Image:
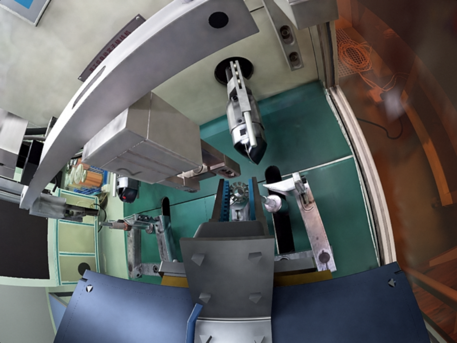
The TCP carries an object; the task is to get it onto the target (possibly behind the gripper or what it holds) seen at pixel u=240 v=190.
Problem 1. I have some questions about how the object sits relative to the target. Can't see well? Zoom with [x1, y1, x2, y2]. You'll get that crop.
[190, 130, 290, 230]
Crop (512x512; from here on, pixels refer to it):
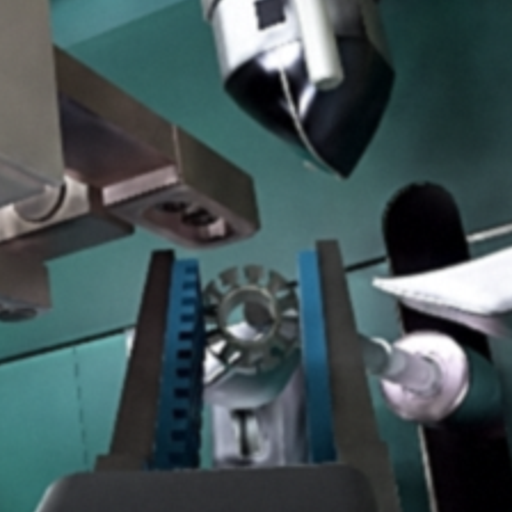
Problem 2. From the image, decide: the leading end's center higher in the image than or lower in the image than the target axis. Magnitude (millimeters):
lower, 3.1 mm
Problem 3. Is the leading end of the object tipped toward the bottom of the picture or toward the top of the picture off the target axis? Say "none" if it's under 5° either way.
down
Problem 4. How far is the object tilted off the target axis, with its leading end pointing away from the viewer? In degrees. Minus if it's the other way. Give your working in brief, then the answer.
Leading end at [250, 325]
10 mm back along its center line: [248, 316]
If it were straight, that would be at [226, 315]
The difference has a component of 19.2 px toward the viewer
At about 5.37 px/mm, that's 19.2 / 5.37 = 3.6 mm
Its back end leans asin(3.6 / 10) = 21° that way, so its leading end points away from the viewer
Answer: 21
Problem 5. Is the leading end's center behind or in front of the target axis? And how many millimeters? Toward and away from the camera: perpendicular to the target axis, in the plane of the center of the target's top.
in front, 2.2 mm
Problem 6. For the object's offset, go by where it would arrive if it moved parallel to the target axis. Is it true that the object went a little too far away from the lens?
No
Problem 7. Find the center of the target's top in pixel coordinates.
[258, 308]
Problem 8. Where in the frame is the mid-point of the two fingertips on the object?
[248, 291]
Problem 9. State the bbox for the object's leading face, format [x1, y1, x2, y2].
[201, 276, 300, 374]
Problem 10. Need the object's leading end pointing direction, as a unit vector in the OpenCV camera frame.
[0.08, 0.25, 0.96]
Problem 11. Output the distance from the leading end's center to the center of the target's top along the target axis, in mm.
5.0 mm
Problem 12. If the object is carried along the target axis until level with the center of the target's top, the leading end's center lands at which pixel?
[262, 329]
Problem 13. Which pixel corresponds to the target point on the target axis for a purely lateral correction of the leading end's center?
[246, 304]
